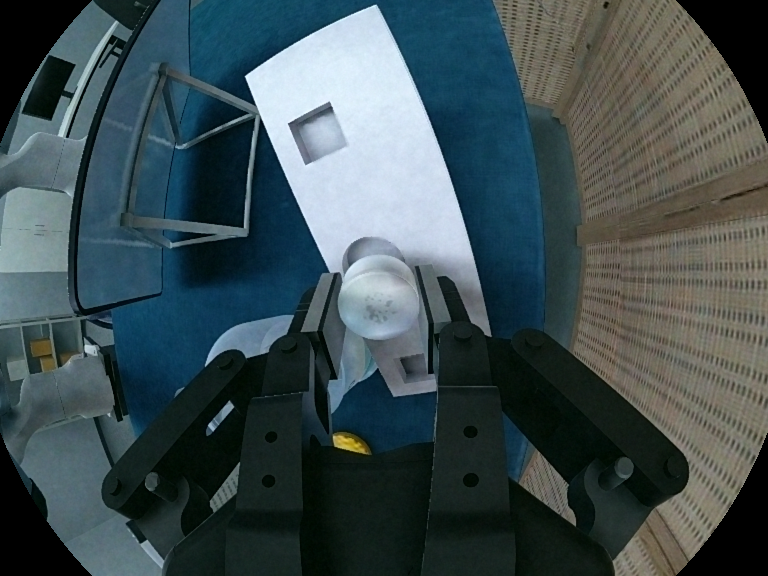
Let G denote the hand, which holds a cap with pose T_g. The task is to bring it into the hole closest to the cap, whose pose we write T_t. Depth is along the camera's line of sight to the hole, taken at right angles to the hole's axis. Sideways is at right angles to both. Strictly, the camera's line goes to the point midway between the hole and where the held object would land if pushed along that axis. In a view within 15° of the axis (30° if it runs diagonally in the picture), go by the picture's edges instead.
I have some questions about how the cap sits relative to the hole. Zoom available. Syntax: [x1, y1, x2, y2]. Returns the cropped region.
[260, 180, 450, 370]
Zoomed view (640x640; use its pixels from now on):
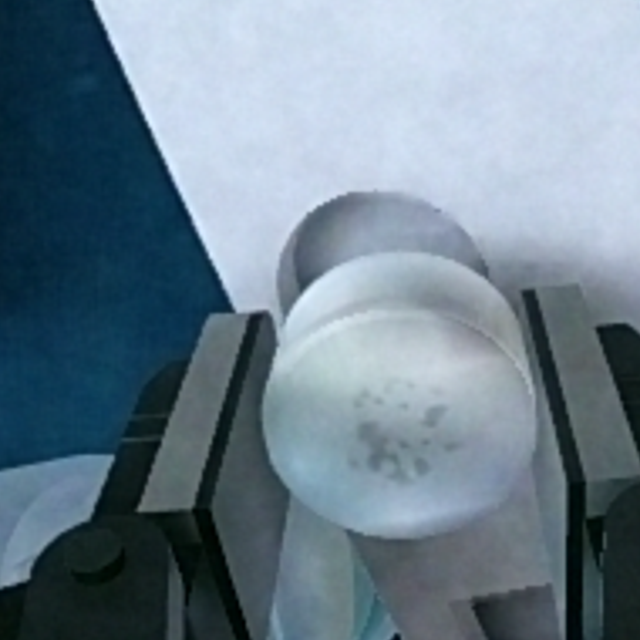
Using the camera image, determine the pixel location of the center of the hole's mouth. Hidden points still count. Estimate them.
[382, 295]
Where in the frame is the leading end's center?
[402, 366]
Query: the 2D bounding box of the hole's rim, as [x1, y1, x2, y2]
[277, 190, 492, 391]
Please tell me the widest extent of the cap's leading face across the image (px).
248 px
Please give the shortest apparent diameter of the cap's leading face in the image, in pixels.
217 px
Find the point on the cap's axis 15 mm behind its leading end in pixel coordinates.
[399, 434]
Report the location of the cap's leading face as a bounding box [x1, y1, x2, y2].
[278, 250, 527, 469]
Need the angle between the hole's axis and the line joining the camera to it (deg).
27°
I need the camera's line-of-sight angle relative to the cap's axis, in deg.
29°
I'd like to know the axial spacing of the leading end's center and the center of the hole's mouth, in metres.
0.026 m
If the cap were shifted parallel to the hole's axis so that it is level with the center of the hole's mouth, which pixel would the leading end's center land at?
[435, 281]
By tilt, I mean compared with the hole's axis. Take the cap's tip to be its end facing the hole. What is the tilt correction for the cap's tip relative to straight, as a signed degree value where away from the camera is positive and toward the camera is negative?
-4°
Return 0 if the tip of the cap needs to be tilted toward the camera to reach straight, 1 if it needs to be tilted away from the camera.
0
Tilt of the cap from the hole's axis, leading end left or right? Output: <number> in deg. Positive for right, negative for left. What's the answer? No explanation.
-9
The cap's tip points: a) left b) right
a
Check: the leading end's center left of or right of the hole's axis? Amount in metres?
Right, 0.006 m
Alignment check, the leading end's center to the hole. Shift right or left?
Left
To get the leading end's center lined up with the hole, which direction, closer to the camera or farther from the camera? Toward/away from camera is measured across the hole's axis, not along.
Farther
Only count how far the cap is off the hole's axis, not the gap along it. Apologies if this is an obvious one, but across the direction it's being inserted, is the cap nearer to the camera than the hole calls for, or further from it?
nearer
